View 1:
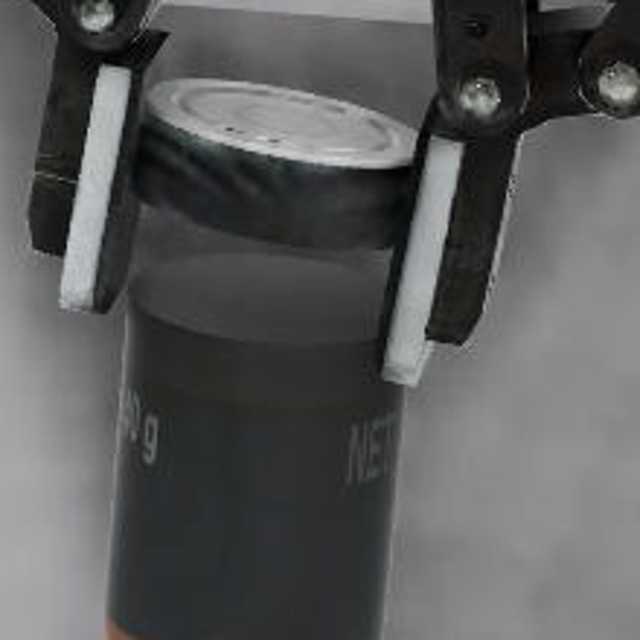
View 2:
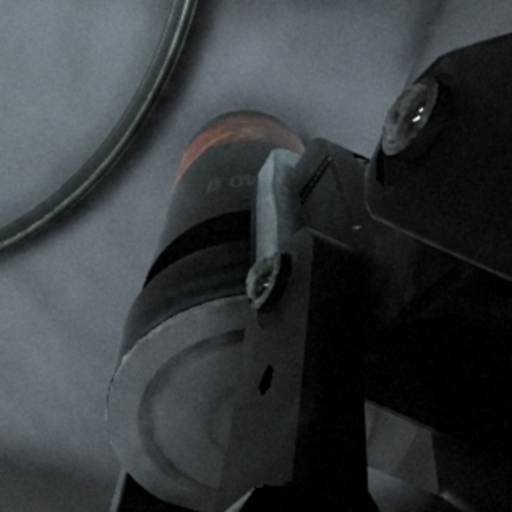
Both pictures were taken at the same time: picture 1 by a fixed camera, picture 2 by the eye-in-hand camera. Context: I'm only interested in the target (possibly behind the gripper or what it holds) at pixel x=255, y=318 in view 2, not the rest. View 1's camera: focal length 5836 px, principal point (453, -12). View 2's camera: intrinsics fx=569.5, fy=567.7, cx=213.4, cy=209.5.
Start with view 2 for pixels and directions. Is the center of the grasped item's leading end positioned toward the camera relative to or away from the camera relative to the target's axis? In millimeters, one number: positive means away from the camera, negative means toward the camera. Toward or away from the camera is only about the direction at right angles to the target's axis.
-1.8
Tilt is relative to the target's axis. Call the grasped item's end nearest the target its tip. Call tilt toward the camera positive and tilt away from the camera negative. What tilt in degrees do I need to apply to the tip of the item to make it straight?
-7°
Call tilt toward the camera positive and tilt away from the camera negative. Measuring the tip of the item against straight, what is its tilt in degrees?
+7°
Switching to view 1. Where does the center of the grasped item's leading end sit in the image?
(268, 208)
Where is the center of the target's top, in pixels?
(271, 298)
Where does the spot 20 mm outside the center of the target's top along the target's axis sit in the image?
(283, 161)
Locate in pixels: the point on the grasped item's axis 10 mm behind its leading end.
(282, 139)
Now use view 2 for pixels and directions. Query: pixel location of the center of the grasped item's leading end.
(255, 356)
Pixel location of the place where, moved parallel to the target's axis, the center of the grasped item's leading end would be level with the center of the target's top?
(252, 310)
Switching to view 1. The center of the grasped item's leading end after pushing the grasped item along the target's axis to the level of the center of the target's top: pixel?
(261, 299)
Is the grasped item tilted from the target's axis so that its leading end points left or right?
Left
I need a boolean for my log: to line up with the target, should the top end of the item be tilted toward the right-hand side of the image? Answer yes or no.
no
